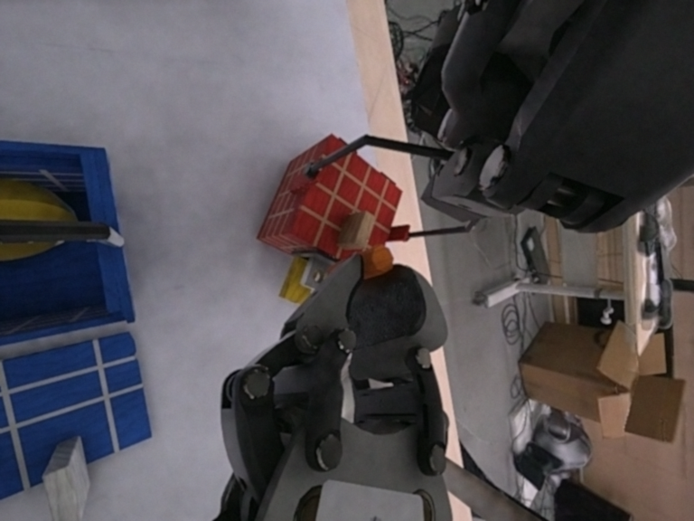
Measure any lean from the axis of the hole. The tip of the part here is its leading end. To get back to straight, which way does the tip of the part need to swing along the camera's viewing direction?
Toward the camera

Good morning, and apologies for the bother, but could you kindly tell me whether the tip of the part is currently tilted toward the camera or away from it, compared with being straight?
Away

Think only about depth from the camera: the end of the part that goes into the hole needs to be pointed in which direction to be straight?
Toward the camera

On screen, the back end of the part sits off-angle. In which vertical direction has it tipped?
Up

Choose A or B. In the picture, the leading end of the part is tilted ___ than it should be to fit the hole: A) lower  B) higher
A

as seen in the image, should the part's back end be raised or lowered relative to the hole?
it should be lowered.

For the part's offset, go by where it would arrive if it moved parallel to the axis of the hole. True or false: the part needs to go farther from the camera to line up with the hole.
True

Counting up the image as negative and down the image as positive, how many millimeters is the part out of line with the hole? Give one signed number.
+1.0 mm
